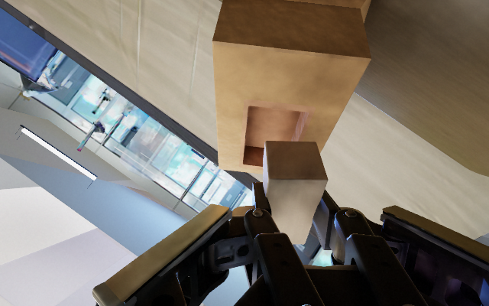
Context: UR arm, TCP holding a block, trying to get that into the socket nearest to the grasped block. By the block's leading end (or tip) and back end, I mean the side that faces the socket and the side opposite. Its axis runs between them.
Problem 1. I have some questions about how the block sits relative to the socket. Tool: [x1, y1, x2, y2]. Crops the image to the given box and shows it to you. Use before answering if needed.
[190, 80, 390, 280]
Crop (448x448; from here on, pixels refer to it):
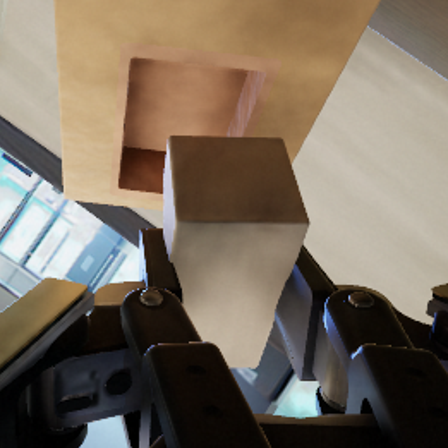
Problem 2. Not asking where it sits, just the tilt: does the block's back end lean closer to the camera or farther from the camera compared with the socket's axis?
closer
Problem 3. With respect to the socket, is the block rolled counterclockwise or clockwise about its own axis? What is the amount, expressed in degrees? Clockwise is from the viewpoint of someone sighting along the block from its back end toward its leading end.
counterclockwise, 1°
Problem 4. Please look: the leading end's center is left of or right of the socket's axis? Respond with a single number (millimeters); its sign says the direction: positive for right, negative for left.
+9.1
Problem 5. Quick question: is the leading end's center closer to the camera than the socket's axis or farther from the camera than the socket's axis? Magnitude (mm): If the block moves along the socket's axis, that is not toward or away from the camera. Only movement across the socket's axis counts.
farther, 7.2 mm
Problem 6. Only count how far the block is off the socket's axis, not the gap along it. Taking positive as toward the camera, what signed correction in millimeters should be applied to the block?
+7.2 mm
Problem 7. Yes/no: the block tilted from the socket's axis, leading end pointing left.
yes
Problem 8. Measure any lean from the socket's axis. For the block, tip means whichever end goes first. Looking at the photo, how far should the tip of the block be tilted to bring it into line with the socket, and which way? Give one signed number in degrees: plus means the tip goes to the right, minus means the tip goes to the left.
7°
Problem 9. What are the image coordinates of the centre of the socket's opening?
(180, 139)
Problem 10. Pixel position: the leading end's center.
(209, 218)
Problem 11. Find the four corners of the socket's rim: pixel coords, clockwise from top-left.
(130, 56), (267, 72), (217, 200), (117, 188)
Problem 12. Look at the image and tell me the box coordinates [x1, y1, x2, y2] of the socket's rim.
[117, 56, 267, 200]
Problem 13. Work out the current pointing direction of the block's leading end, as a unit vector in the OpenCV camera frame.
[-0.01, -0.67, 0.74]
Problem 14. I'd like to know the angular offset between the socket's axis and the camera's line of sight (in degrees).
55°
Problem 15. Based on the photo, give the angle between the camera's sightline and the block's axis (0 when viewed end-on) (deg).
48°
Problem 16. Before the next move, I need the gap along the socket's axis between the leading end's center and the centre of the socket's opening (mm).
21.7 mm
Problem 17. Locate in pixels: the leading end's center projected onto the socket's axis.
(176, 204)
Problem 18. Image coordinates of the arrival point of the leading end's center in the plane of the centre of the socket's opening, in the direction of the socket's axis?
(211, 154)
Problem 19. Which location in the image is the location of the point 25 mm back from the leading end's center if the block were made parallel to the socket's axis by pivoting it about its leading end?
(206, 303)
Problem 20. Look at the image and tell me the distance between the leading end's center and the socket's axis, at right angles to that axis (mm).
11.6 mm
